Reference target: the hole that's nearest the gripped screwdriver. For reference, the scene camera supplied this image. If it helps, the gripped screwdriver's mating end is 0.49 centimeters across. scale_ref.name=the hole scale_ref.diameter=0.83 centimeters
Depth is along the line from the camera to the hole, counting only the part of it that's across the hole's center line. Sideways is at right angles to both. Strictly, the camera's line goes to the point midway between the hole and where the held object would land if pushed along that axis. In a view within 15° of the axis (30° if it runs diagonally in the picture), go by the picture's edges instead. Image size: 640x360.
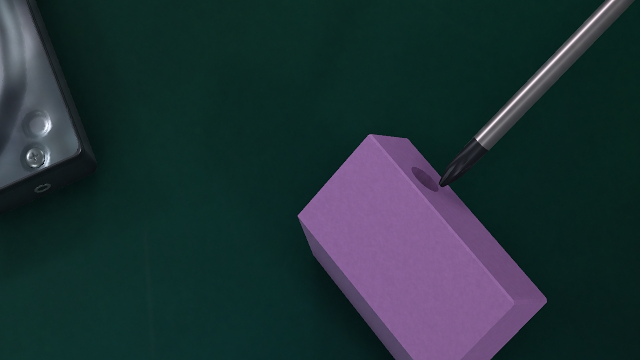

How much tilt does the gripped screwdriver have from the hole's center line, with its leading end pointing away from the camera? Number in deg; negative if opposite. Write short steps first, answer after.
Leading end at [440, 185]
50 mm back along its center line: [592, 31]
If it were straight, that would be at [584, 28]
The difference has a component of 4.8 px away from the camera
At about 0.78 px/mm, that's 4.8 / 0.78 = 6.2 mm
Its rear end leans asin(6.2 / 50) = 7° that way, so its leading end points towards the camera
=> -7
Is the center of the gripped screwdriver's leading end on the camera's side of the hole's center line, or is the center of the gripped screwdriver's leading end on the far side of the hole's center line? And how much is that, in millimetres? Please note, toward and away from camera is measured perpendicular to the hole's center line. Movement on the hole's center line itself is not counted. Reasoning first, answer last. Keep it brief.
Leading end at [440, 185], hole at [425, 179]
Gap along the axis ≈ 0.9 mm
Pushed straight in, it lands at [438, 188]
Its miss has a component of 2.2 px away from the camera
Scale that way ≈ 1.32 px/mm
Offset = 2.2 / 1.32 = 1.7 mm
=> 1.7 mm to the far side
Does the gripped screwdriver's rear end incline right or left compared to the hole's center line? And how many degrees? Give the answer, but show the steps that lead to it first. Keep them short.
Leading end at [440, 185]
50 mm back along its center line: [592, 31]
If it were straight, that would be at [584, 28]
The difference has a component of 8.0 px right
At about 4.44 px/mm, that's 8.0 / 4.44 = 1.8 mm
Its rear end leans asin(1.8 / 50) = 2° that way, so its leading end points left
=> 2 degrees right
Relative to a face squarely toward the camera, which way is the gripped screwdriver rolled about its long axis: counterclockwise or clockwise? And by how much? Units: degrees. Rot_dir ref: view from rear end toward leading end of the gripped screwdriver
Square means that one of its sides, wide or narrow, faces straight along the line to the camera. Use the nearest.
21 degrees clockwise
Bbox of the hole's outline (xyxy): [411, 166, 438, 191]
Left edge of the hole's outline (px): [411, 167]
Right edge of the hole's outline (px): [438, 191]
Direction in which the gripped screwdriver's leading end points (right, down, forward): [-0.67, 0.70, 0.24]
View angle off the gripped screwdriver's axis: 79 degrees
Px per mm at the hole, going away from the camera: 1.3
